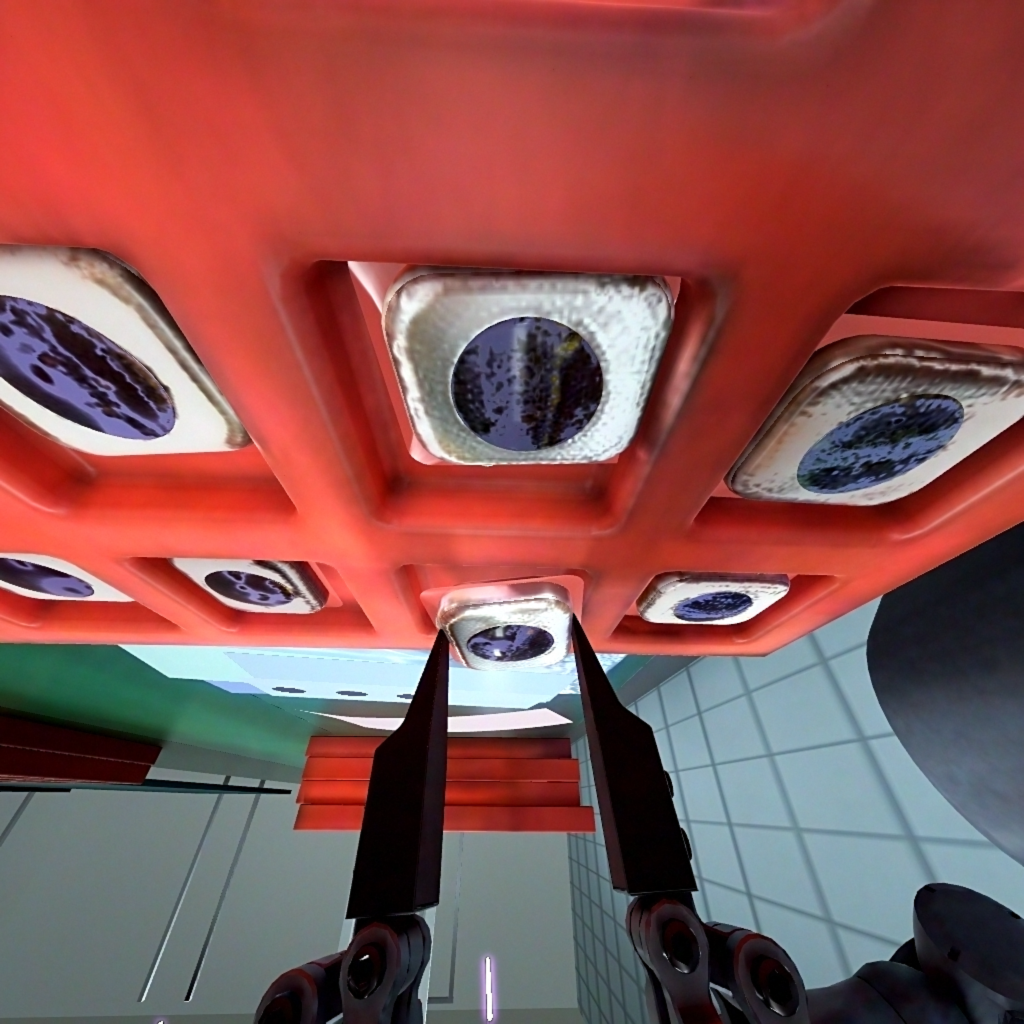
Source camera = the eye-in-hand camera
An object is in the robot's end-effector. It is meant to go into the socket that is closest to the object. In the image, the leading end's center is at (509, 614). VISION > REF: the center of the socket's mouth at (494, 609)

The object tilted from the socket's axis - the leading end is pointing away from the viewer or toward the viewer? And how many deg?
5° away

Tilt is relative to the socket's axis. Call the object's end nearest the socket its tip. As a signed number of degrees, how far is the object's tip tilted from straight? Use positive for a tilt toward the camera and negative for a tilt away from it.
-5°

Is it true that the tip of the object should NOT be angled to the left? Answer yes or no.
yes

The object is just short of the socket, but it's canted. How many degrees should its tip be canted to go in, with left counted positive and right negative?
-3°

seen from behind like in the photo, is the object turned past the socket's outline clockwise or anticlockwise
anticlockwise

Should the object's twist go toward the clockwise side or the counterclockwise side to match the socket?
clockwise

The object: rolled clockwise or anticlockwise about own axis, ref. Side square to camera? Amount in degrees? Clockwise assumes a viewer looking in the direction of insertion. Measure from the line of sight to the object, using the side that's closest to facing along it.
5° anticlockwise

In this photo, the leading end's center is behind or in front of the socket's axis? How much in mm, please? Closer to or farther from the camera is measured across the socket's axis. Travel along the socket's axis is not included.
9 mm in front

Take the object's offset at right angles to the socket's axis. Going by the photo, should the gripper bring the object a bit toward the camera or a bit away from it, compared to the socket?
A bit away from the camera, 9 mm.

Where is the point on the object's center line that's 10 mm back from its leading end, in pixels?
(510, 644)

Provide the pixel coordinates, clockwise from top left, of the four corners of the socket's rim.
(391, 563), (597, 570), (564, 640), (420, 637)

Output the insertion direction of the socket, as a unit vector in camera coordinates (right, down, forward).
[0.01, -0.78, 0.62]

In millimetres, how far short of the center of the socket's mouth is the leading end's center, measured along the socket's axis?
6 mm

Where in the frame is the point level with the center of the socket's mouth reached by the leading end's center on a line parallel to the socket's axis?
(509, 598)

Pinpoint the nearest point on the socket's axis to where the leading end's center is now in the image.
(493, 625)
